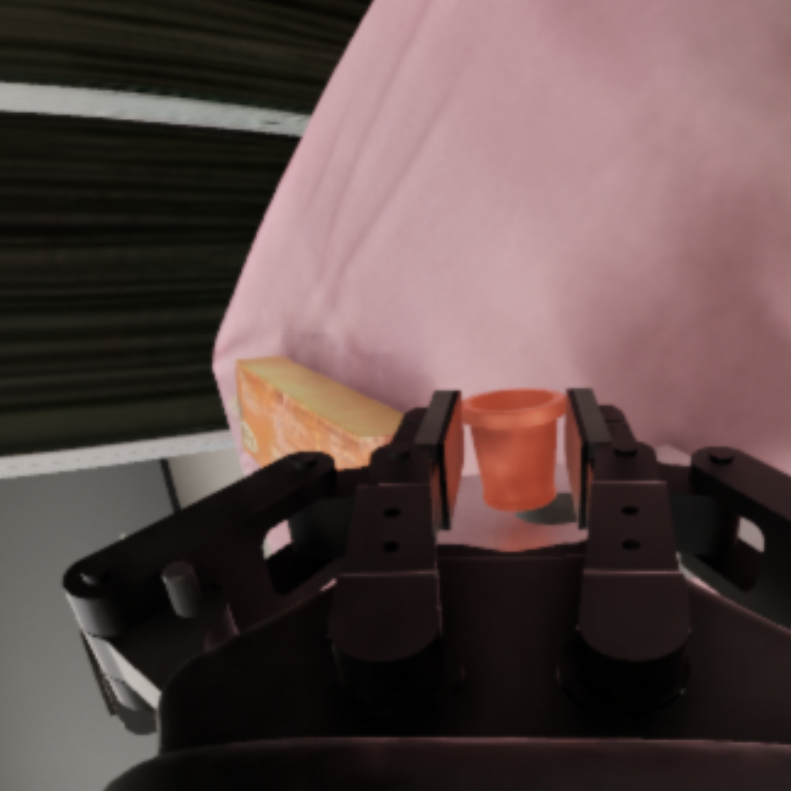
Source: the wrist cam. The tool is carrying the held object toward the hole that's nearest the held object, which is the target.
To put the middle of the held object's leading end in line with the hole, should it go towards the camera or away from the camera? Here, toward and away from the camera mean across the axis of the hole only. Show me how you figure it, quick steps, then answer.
Leading end at [519, 497], hole at [559, 507]
Gap along the axis ≈ 6.3 mm
Pushed straight in, it lands at [521, 517]
Its miss has a component of 6.1 px towards the camera
Scale that way ≈ 1.19 px/mm
Offset = 6.1 / 1.19 = 5.1 mm
=> Away

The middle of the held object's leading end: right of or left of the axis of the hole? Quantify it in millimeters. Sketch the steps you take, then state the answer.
Leading end at [519, 497], hole at [559, 507]
Gap along the axis ≈ 6.3 mm
Pushed straight in, it lands at [521, 517]
Its miss has a component of 38.5 px left
Scale that way ≈ 3.41 px/mm
Offset = 38.5 / 3.41 = 11.3 mm
=> Left, 11.3 mm

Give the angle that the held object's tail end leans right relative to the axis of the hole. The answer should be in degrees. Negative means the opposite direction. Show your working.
Leading end at [519, 497]
20 mm back along its center line: [514, 432]
If it were straight, that would be at [513, 431]
The difference has a component of 1.2 px right
At about 3.57 px/mm, that's 1.2 / 3.57 = 0.3 mm
Its tail end leans asin(0.3 / 20) = 1° that way, so its leading end points left
=> 1
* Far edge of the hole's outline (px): [556, 493]
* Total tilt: 4°
